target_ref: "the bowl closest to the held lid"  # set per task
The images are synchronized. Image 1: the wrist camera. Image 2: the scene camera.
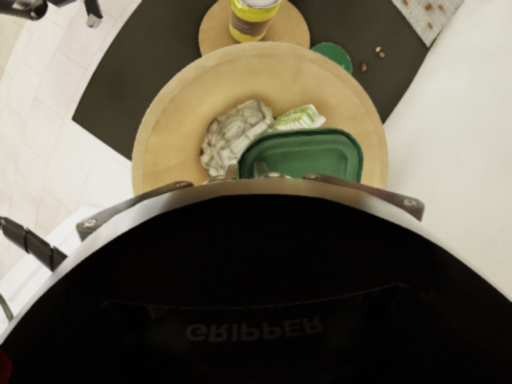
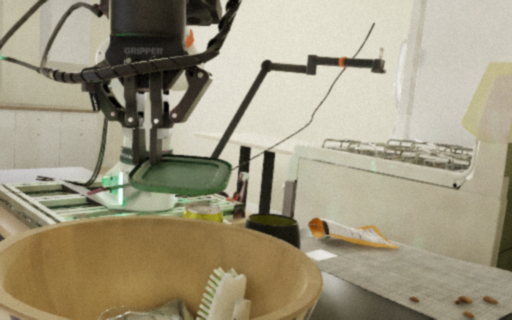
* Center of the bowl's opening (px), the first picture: (273, 185)
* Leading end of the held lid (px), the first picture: (301, 189)
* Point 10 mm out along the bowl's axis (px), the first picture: (275, 188)
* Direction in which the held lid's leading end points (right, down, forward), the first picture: [-0.12, -0.51, 0.85]
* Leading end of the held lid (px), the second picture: (182, 176)
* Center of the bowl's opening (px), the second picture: (164, 257)
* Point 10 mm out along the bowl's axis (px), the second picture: (164, 247)
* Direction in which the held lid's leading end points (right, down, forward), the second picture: [-0.06, 0.95, 0.31]
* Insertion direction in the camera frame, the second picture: [-0.09, 0.99, 0.13]
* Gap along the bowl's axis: 77.8 mm
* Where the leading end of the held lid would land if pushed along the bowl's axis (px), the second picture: (176, 251)
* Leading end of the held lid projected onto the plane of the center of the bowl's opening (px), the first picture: (279, 164)

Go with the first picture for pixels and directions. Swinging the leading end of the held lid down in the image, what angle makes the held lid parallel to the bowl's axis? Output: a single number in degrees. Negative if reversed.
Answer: 11

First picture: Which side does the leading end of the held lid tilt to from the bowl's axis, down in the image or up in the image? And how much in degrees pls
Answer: 11 degrees up

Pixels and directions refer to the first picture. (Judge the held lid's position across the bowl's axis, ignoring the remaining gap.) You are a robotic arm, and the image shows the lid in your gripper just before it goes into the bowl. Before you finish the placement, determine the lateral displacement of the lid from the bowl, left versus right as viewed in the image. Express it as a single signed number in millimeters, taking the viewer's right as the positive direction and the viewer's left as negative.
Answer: +5.7 mm

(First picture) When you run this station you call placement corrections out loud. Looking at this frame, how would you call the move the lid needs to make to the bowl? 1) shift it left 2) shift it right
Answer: 1

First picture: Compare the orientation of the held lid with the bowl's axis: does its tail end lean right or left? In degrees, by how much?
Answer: 0 degrees

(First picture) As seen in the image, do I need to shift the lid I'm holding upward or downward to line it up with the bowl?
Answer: downward

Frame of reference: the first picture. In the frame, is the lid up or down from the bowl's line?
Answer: It's up from the line in the frame.
